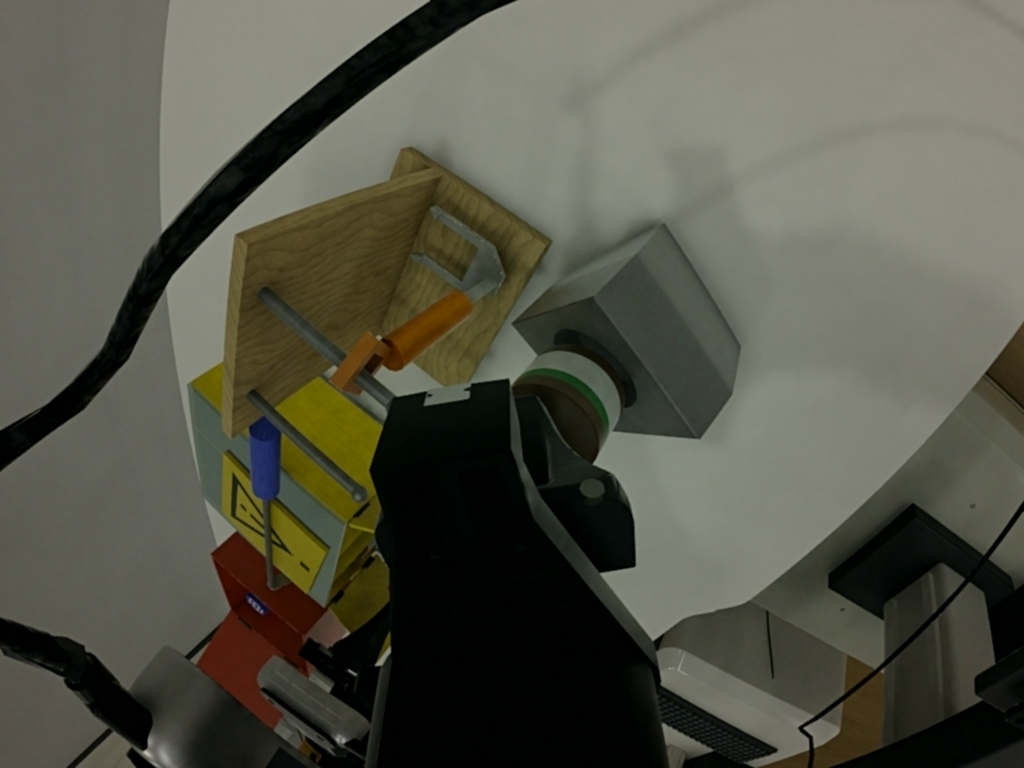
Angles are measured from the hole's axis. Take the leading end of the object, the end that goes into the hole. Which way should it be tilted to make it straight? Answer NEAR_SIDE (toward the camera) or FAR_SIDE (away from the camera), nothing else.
NEAR_SIDE
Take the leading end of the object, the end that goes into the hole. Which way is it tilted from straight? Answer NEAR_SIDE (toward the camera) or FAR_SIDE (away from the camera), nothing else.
FAR_SIDE
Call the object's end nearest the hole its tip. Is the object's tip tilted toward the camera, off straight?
No.
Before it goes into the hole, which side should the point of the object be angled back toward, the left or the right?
It should be angled back toward the right.
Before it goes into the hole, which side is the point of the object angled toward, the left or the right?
It's angled toward the left.
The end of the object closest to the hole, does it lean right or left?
It leans left.
